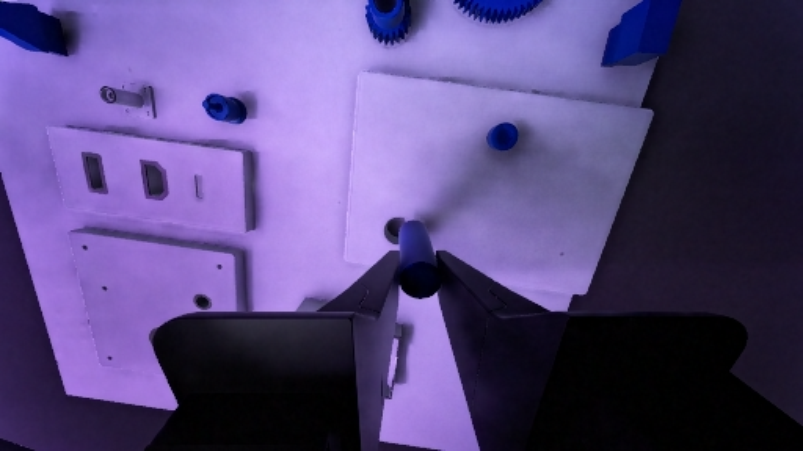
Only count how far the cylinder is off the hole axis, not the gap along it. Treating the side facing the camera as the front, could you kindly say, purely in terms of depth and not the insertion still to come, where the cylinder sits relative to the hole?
In front of it

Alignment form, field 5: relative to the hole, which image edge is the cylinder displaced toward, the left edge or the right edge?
Right edge

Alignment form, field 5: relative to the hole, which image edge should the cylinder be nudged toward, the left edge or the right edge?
Left edge

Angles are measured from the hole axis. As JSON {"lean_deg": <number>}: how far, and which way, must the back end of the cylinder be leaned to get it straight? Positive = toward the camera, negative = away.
{"lean_deg": 3.2}

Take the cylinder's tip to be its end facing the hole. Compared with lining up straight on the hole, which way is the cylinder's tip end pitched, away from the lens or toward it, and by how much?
Toward the lens, 3.2°

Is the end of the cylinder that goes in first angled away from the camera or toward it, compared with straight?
toward

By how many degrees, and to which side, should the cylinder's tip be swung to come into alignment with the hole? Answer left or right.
3.5 degrees, right
